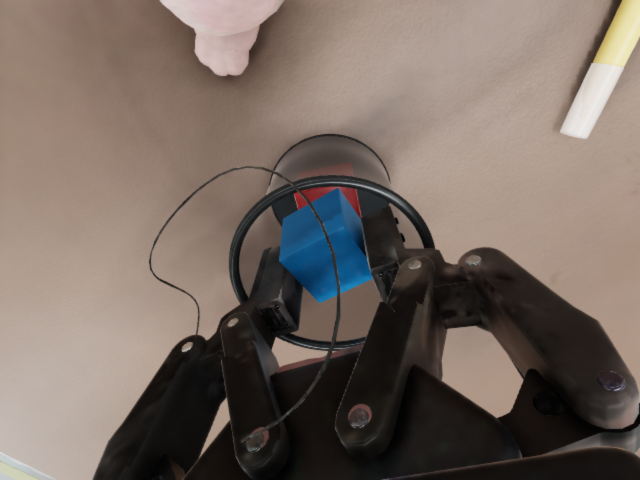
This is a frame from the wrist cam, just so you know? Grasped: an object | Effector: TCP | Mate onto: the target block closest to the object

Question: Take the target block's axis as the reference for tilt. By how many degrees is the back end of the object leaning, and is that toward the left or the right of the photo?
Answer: 3°, toward the right.
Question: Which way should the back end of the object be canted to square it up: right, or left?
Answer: It should be canted left.
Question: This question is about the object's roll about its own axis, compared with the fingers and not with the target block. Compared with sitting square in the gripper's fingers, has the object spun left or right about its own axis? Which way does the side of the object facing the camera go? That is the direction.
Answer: left
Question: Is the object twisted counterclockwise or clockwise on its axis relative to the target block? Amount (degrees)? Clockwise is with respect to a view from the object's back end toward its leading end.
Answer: 20° counterclockwise
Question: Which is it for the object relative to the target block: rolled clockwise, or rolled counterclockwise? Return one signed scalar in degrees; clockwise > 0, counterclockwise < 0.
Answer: -20
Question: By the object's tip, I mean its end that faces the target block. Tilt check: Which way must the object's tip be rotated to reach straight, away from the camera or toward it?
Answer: The tip must be rotated 8° away from the camera.
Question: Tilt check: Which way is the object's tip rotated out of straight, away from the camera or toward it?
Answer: The tip is rotated 8° toward the camera.
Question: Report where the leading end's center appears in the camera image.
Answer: (327, 225)
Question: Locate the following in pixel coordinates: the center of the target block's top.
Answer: (329, 214)
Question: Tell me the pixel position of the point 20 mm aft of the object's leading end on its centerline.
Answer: (329, 248)
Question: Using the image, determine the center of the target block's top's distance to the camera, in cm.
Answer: 20.6 cm
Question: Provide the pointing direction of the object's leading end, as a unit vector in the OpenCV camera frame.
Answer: [-0.03, -0.61, 0.79]
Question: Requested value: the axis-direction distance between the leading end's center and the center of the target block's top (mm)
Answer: 15.1
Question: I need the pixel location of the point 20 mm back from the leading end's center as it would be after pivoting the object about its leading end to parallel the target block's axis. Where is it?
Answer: (327, 243)
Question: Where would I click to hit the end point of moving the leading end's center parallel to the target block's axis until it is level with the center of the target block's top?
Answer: (327, 213)
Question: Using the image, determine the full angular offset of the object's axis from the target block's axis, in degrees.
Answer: 9
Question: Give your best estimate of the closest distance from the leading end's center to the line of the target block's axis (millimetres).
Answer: 1.6
